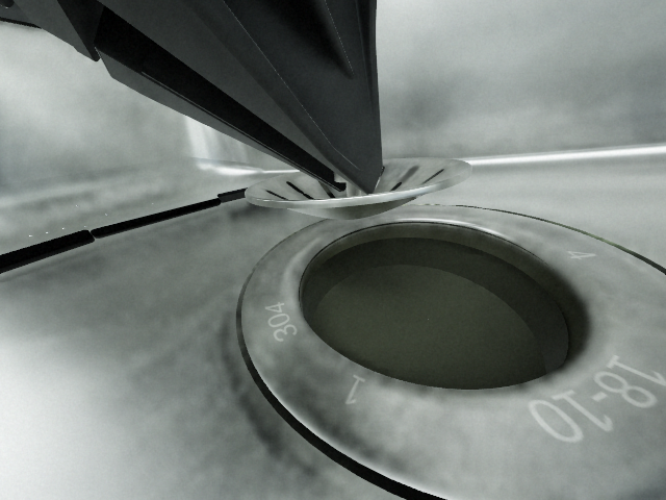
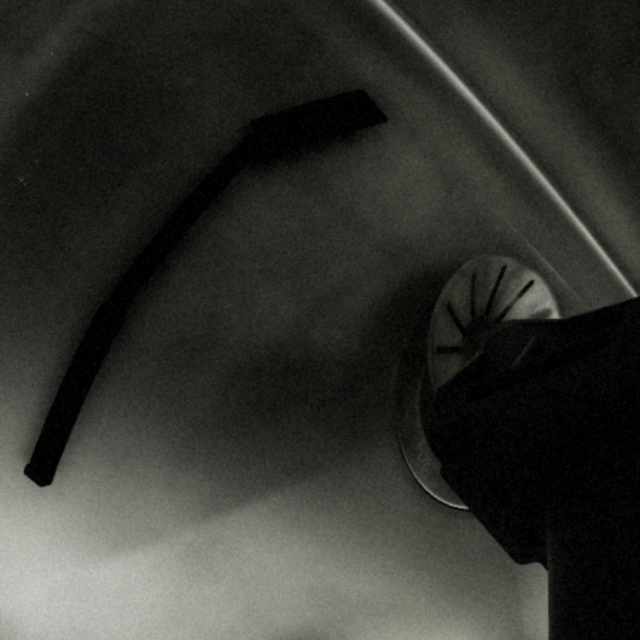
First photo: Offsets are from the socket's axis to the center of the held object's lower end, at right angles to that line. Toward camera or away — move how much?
22 mm toward the camera.
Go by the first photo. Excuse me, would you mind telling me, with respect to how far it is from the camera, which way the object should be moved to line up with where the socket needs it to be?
Nearer the camera
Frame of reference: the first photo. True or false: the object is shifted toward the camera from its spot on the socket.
False
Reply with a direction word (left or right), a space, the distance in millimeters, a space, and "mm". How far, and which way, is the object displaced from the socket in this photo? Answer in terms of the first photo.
left 21 mm
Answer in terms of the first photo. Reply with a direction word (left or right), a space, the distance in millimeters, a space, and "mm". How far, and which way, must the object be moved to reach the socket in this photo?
right 21 mm
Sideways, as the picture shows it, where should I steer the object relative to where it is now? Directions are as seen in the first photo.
Further right
